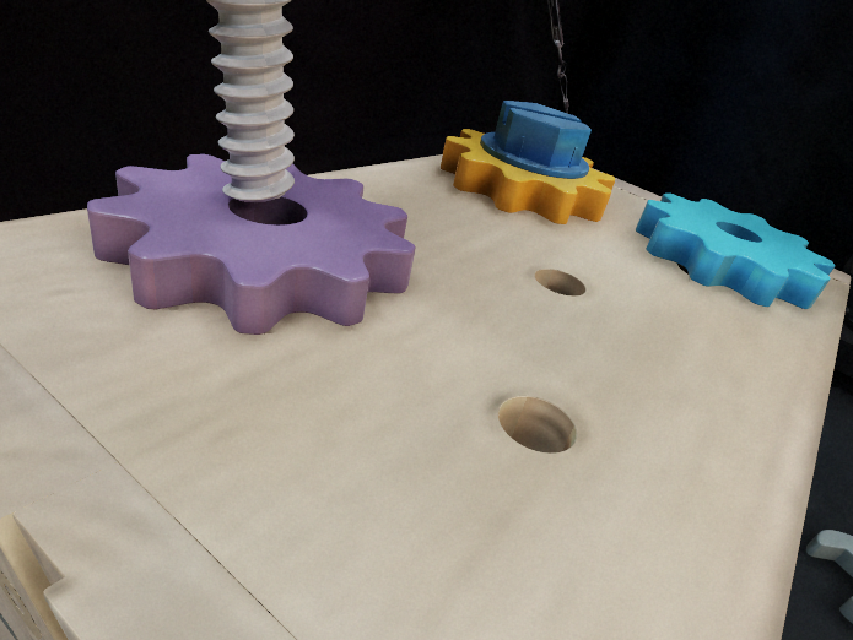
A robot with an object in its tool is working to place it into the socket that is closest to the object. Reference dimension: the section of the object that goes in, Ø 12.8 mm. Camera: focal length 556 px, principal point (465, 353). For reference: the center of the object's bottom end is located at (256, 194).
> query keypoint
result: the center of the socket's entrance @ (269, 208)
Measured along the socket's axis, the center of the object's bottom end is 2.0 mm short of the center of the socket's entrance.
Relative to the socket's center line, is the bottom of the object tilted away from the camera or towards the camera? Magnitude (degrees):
towards, 1.2°
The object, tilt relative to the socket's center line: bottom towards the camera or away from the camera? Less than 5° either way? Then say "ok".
ok
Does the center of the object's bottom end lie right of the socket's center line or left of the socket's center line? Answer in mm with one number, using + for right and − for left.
-2.2
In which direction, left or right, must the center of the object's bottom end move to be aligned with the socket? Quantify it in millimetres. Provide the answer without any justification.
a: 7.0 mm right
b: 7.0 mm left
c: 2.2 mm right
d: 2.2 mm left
c
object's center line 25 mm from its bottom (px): (247, 32)
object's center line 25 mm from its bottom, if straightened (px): (259, 35)
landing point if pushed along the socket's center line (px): (255, 204)
